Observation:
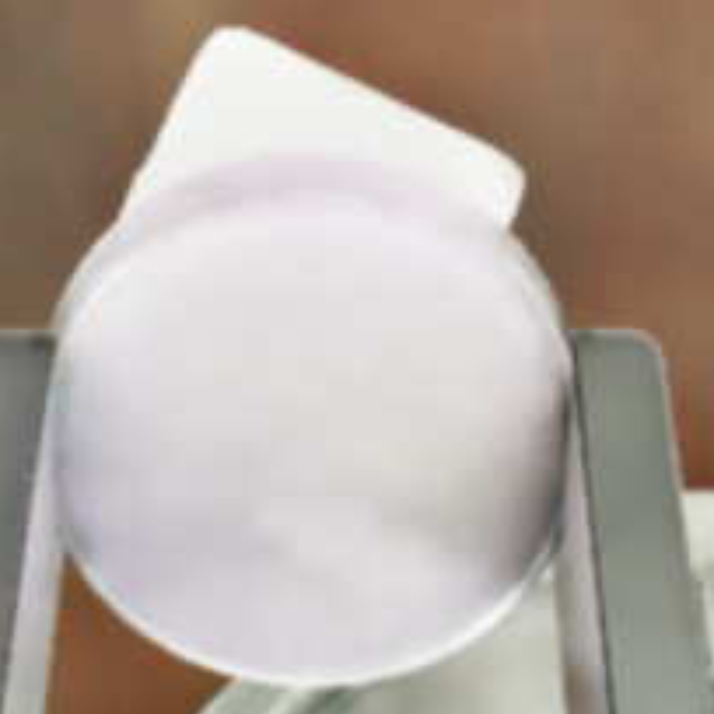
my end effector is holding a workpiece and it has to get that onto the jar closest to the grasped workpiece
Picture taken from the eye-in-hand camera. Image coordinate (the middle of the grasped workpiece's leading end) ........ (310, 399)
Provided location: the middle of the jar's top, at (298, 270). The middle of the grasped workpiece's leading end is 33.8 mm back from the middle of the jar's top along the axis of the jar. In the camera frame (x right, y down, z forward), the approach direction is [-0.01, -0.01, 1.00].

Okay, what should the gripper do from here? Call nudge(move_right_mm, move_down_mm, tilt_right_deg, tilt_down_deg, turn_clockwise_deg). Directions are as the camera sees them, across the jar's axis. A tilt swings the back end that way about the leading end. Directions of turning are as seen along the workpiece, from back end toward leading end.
nudge(-1.0, -8.0, 0, -16, 0)
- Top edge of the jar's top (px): (298, 82)
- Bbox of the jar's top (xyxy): [111, 84, 483, 456]
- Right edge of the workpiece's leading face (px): (576, 397)
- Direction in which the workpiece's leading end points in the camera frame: [-0.02, -0.27, 0.96]
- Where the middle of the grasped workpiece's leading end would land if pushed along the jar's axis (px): (308, 347)
